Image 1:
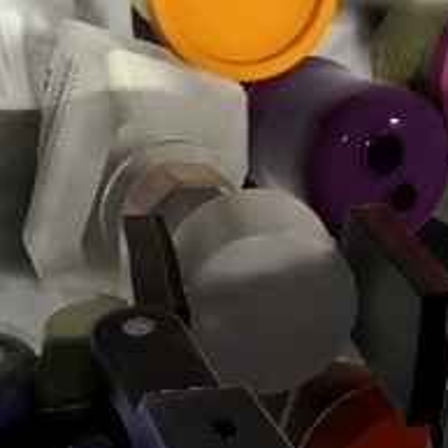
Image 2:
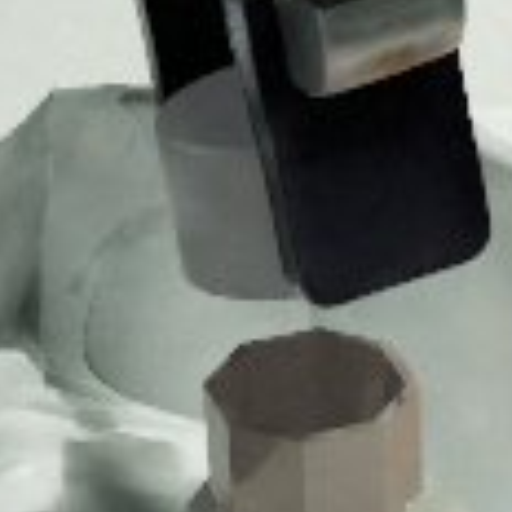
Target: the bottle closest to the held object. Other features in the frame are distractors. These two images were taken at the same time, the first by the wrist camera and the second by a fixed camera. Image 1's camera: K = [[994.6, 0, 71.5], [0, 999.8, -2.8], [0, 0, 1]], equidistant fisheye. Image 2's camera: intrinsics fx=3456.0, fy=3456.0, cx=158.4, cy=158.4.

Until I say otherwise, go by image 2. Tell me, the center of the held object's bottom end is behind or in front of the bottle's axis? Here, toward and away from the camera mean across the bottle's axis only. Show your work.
Image 2: leading end at (313, 242), bottle at (310, 382)
Image 1: leading end at (248, 270), bottle at (200, 239)
Let g be the gap along the axis, d the offset away from image 2's camera, and s the offset to the right in image 2
s ≈ 1.3 mm
In image 2 it looks 15.6 mm out along the axis: 0.85 g + 0.53 d = 15.6
In image 1 it looks 9.7 mm out along the axis: 0.44 g - 0.8 d - 0.41 s = 9.7
Solving: g = 19.6 mm, d = -2.0 mm
Answer: in front

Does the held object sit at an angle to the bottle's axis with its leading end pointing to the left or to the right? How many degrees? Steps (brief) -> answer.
Leading end at (313, 242)
10 mm back along its center line: (297, 160)
If it were straight, that would be at (309, 164)
The difference has a component of 11.9 px to the left
At about 9.05 px/mm, that's 11.9 / 9.05 = 1.3 mm
Its back end leans asin(1.3 / 10) = 7° that way, so its leading end points to the right
Answer: right, 7°

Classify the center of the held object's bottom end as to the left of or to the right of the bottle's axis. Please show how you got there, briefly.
Leading end at (313, 242), bottle at (310, 382)
Gap along the axis ≈ 19.7 mm
Pushed straight on, it lands at (322, 391)
Its miss has a component of 11.6 px to the right
Scale that way ≈ 8.72 px/mm
Offset = 11.6 / 8.72 = 1.3 mm
Answer: right

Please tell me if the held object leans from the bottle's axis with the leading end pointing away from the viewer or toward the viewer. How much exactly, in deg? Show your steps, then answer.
Leading end at (313, 242)
10 mm back along its center line: (297, 160)
If it were straight, that would be at (309, 164)
The difference has a component of 5.7 px away from the viewer
At about 4.32 px/mm, that's 5.7 / 4.32 = 1.3 mm
Its back end leans asin(1.3 / 10) = 7° that way, so its leading end points toward the viewer
Answer: toward, 7°
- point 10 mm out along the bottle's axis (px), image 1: (217, 256)
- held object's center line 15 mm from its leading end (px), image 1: (265, 309)
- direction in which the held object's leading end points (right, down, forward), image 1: [-0.02, -0.16, 0.99]
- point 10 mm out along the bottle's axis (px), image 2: (305, 308)
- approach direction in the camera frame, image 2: [0.07, 0.88, 0.47]
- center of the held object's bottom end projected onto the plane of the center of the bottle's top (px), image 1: (211, 235)

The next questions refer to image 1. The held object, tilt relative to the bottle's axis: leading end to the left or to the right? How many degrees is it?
right, 10°

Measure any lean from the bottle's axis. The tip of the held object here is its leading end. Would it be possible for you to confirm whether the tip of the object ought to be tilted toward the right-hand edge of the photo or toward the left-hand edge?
It ought to be tilted toward the left-hand edge.
